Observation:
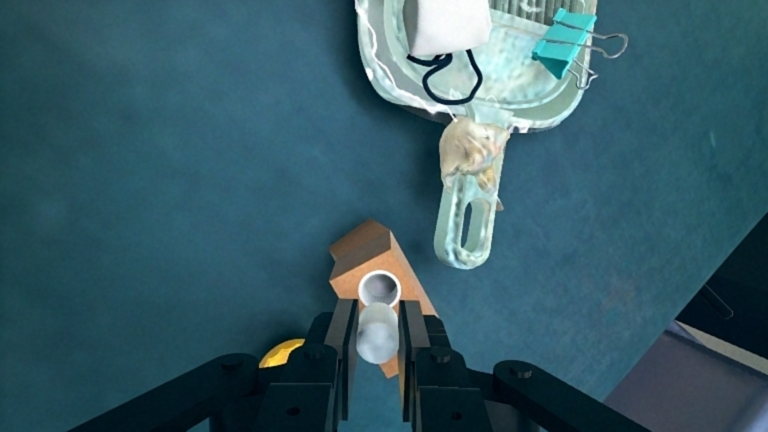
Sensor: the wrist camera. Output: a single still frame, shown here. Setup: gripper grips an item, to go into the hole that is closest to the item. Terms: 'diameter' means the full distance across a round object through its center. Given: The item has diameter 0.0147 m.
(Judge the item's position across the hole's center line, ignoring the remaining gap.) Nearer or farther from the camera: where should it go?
nearer
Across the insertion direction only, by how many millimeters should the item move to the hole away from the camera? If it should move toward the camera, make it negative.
-1.6 mm
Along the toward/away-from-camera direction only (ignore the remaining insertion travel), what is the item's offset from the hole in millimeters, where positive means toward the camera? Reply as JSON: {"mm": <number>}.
{"mm": -1.6}
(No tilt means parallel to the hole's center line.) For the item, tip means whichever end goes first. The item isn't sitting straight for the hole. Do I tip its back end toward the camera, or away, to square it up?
Away
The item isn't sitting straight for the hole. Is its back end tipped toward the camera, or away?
Toward
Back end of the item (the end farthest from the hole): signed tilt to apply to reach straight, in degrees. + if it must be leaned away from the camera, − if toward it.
3.1°
